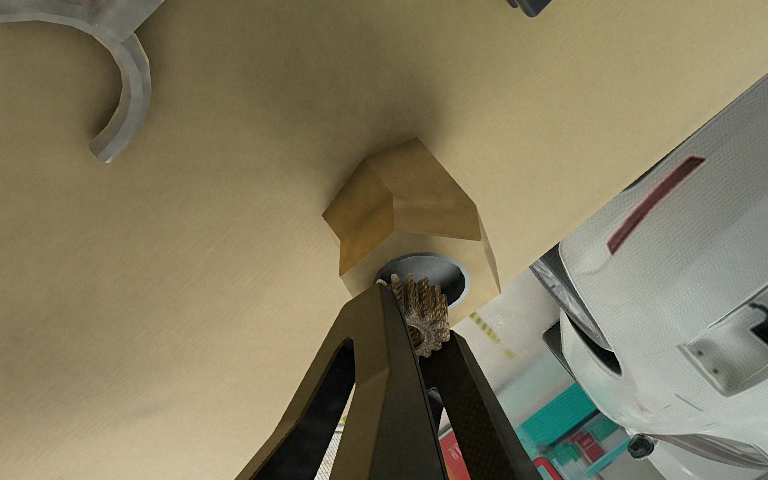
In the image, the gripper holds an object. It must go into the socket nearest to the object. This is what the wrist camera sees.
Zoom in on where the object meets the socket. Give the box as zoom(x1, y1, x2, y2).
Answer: zoom(260, 200, 490, 430)
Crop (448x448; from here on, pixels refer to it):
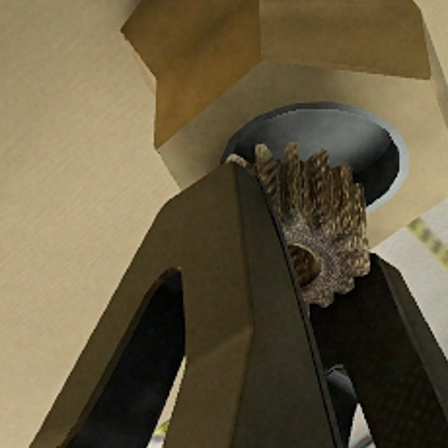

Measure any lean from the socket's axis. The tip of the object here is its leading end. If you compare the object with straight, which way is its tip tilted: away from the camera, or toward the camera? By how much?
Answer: Away from the camera, 5 degrees

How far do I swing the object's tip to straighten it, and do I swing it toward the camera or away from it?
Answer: 5°, toward the camera

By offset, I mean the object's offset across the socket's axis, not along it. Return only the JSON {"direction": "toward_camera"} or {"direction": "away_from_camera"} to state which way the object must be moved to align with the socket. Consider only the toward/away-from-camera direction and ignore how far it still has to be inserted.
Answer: {"direction": "toward_camera"}

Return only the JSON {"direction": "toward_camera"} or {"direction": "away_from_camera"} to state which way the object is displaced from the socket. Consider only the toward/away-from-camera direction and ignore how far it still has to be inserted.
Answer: {"direction": "away_from_camera"}

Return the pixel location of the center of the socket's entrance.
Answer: [314, 167]

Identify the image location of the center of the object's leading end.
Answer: [282, 202]

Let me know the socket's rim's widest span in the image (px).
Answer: 171

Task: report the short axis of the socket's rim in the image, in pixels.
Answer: 112

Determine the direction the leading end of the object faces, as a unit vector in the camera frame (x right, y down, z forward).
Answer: [0.00, -0.64, 0.76]

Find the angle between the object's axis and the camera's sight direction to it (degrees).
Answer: 46

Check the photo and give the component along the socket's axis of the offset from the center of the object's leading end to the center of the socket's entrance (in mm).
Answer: 3

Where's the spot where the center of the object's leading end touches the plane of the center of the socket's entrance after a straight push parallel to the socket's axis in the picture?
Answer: [281, 185]
